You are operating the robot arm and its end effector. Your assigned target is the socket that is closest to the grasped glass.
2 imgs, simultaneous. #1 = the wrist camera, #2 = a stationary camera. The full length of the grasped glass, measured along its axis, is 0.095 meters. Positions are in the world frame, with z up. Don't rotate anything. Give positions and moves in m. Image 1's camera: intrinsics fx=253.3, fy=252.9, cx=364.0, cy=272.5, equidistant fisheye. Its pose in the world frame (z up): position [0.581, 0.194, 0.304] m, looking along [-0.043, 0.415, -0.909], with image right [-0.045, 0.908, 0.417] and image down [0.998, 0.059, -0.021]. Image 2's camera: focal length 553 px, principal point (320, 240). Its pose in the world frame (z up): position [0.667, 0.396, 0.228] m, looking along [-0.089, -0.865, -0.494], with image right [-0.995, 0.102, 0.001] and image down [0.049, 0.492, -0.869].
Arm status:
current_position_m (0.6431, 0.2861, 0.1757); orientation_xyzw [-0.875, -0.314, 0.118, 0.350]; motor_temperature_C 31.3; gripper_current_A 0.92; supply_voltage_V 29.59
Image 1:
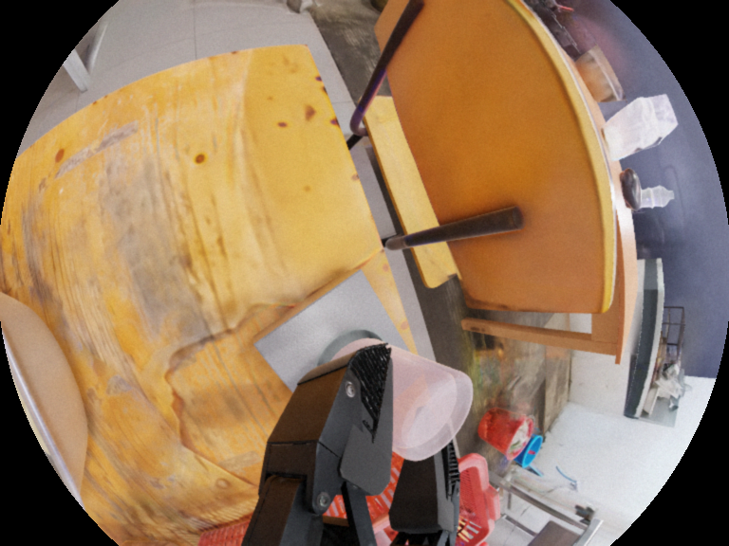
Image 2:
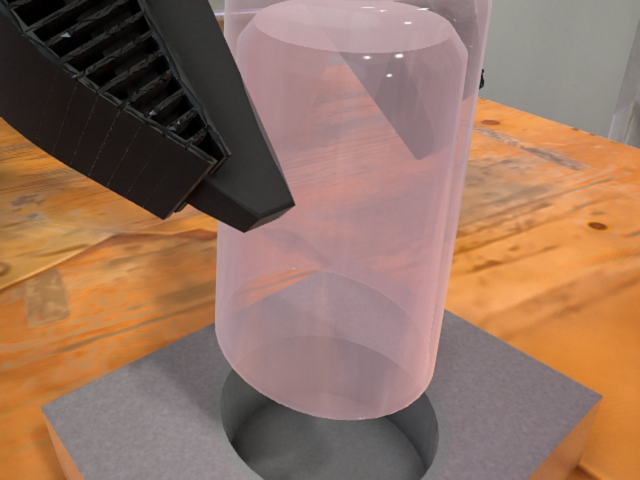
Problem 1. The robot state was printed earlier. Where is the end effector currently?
(0.6431, 0.2861, 0.1757)
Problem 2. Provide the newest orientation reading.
[-0.875, -0.314, 0.118, 0.350]
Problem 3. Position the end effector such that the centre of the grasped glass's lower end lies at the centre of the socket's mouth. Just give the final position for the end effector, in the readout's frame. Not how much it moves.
(0.6425, 0.2903, 0.1516)
